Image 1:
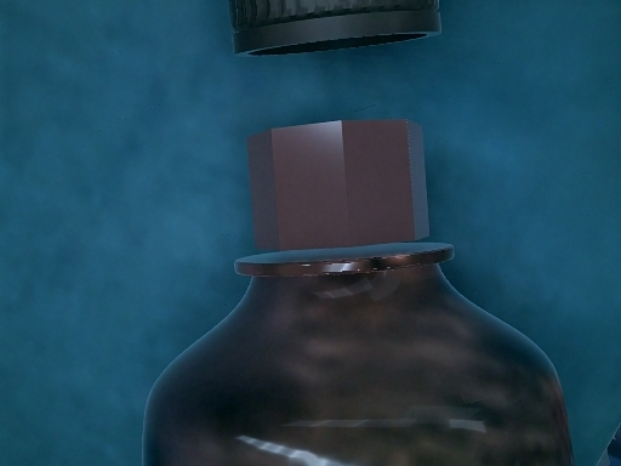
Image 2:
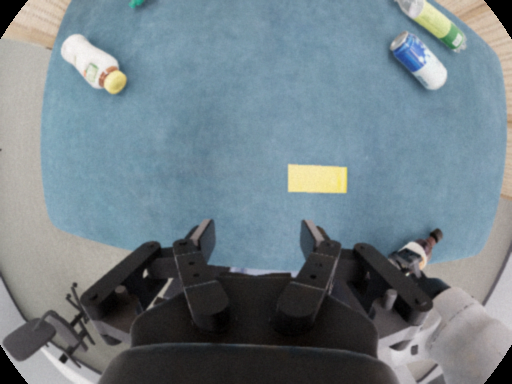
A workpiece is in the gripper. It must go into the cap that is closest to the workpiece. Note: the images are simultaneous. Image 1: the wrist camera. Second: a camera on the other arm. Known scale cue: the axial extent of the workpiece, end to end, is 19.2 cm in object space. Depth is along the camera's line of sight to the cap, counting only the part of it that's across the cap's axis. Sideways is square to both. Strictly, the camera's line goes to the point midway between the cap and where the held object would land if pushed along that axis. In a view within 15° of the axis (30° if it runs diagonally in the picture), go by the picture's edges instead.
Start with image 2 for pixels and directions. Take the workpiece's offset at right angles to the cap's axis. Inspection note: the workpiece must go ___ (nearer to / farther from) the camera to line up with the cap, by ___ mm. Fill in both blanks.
Farther from, 5 mm
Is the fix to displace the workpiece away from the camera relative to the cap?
Yes
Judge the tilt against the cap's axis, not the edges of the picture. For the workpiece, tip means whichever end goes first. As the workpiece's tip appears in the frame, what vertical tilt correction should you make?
Tip tilted down
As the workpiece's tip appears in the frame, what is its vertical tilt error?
Tip tilted up
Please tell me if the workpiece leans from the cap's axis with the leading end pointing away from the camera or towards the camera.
Away
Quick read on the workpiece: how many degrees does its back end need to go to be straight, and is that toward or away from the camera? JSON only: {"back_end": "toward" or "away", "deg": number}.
{"back_end": "away", "deg": 8}
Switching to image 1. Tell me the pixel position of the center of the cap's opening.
[337, 44]
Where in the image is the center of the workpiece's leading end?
[334, 131]
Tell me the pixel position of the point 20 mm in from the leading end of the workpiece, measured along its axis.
[344, 269]
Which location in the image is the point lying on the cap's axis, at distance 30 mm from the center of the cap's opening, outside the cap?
[355, 240]
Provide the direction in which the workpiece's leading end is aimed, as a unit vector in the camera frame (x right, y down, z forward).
[-0.07, -1.00, -0.04]
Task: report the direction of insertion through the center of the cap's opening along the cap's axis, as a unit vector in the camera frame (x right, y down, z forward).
[-0.10, -0.97, -0.20]
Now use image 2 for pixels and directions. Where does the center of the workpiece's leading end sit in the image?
[431, 241]
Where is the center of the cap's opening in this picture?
[433, 238]
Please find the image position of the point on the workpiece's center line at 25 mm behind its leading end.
[425, 247]
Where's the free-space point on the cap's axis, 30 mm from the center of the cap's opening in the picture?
[424, 244]
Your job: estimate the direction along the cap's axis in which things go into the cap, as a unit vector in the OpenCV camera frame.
[0.91, -0.41, -0.10]
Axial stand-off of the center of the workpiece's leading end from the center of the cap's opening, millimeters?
12 mm
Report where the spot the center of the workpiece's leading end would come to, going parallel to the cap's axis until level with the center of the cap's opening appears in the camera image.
[435, 238]
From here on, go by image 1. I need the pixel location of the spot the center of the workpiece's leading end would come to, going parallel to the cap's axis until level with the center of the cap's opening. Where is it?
[326, 43]
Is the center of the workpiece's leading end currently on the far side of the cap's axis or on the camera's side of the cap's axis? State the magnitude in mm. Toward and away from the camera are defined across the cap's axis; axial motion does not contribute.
Unclear from this view: probably between 15 mm to the camera's side and 1 mm to the camera's side. A closer look or another angle would help.
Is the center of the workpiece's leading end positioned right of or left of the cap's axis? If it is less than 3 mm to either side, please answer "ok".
ok
